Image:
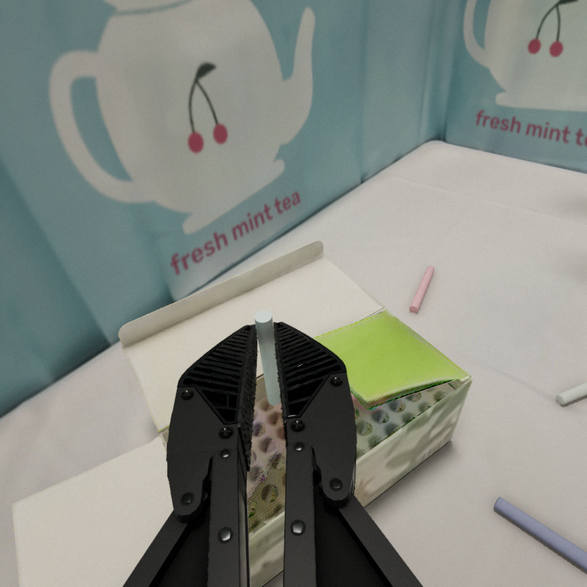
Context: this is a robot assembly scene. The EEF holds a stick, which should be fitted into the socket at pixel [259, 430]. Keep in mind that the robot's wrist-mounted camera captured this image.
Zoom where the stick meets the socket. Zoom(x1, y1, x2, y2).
zoom(240, 350, 340, 450)
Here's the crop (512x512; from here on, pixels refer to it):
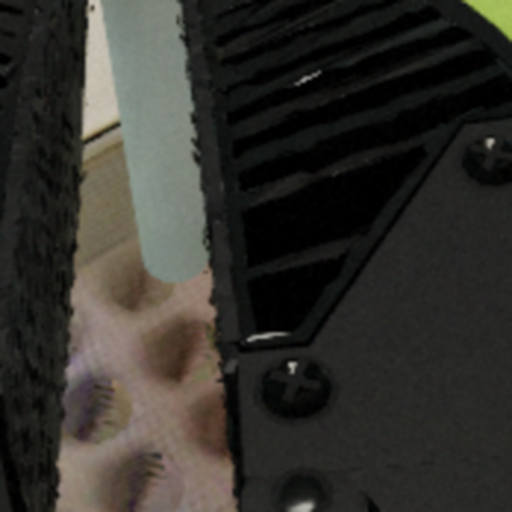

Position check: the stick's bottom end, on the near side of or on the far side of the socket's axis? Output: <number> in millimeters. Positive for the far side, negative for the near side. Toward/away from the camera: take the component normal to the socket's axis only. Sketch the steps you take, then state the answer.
Leading end at (176, 256), socket at (96, 409)
Gap along the axis ≈ 22.4 mm
Pushed straight in, it lands at (195, 360)
Its miss has a component of 23.4 px to the far side
Scale that way ≈ 7.26 px/mm
Offset = 23.4 / 7.26 = 3.2 mm
So: 3.2

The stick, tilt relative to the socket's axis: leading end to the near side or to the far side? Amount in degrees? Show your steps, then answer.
Leading end at (176, 256)
30 mm back along its center line: (154, 95)
If it were straight, that would be at (146, 94)
The difference has a component of 2.7 px to the near side
At about 7.38 px/mm, that's 2.7 / 7.38 = 0.4 mm
Its tail end leans asin(0.4 / 30) = 1° that way, so its leading end points to the far side
So: Far side, 1 degree

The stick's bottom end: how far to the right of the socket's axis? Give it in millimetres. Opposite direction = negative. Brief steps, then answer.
Leading end at (176, 256), socket at (96, 409)
Gap along the axis ≈ 22.4 mm
Pushed straight in, it lands at (195, 360)
Its miss has a component of 107.0 px right
Scale that way ≈ 8.23 px/mm
Offset = 107.0 / 8.23 = 13.0 mm
So: 13.0

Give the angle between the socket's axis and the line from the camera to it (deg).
31 degrees

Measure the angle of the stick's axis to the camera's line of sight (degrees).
34 degrees

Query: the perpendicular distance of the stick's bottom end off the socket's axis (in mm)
13.4 mm
